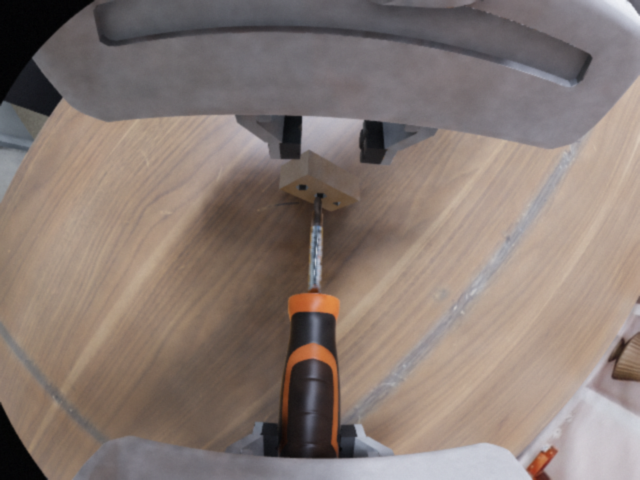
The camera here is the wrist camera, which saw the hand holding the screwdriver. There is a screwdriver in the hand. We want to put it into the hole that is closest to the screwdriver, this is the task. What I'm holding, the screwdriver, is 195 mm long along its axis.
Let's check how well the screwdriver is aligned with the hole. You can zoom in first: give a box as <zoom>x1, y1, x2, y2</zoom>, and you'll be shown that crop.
<zoom>260, 150, 360, 250</zoom>
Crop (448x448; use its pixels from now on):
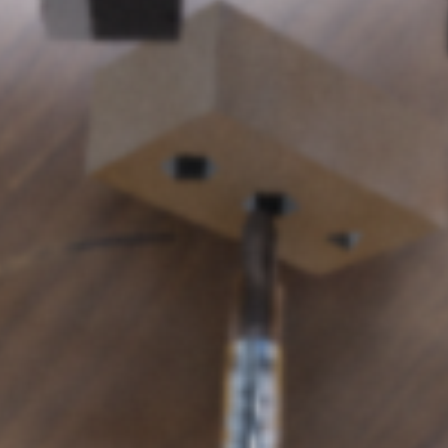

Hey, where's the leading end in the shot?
[260, 210]

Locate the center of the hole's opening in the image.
[270, 205]

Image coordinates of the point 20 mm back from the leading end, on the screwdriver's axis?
[256, 323]

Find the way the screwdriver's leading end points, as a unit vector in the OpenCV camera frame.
[0.03, -0.92, 0.39]

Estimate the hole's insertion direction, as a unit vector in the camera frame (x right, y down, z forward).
[0.03, -0.94, 0.33]

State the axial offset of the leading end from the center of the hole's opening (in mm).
2

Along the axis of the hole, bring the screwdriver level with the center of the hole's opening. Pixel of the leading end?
[260, 200]

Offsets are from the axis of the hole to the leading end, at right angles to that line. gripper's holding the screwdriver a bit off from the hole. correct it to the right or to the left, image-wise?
to the right

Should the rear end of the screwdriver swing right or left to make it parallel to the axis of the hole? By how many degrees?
0.3° right

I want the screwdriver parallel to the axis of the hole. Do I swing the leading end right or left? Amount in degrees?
0.3° left

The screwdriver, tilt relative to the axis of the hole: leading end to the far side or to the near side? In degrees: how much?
3.9° to the far side

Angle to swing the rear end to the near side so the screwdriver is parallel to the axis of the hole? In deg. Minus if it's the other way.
-3.9
